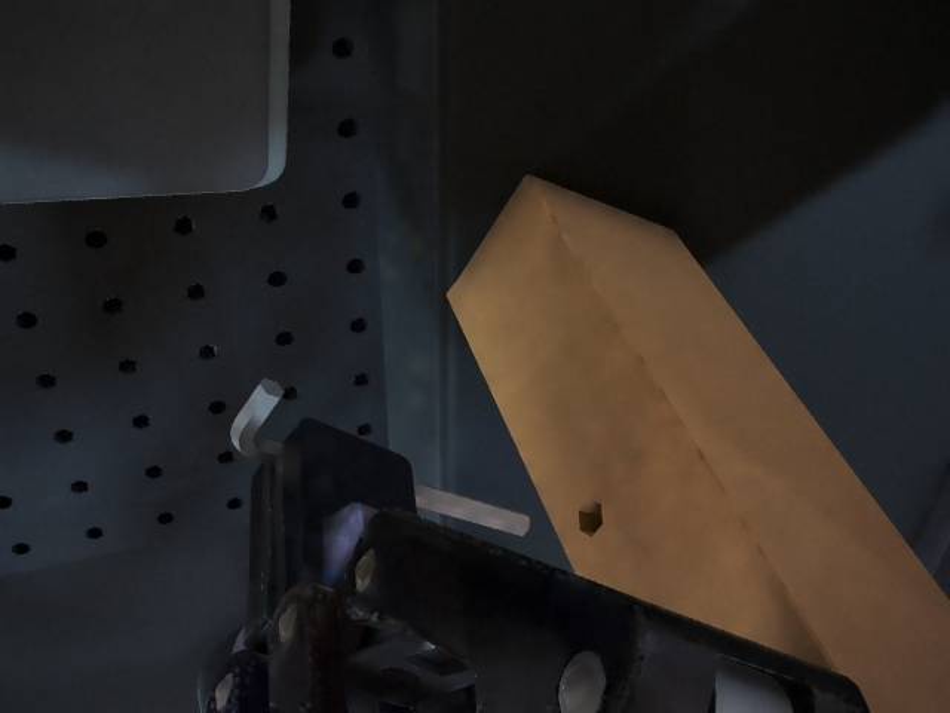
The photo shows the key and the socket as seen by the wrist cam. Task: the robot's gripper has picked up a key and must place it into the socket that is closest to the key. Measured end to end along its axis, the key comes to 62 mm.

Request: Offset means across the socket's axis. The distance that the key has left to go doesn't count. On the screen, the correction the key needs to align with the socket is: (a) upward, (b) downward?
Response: (a) upward
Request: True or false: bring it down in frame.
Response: False
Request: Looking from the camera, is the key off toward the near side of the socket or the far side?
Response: Far side
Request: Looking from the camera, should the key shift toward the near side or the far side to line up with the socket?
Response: Near side
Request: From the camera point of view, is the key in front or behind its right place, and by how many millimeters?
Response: Behind, 1 mm
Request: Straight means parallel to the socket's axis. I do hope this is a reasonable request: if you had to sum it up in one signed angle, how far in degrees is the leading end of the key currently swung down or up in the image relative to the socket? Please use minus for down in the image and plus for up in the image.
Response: -6°
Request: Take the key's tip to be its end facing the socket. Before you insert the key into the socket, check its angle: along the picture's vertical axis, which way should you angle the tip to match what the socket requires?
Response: Up
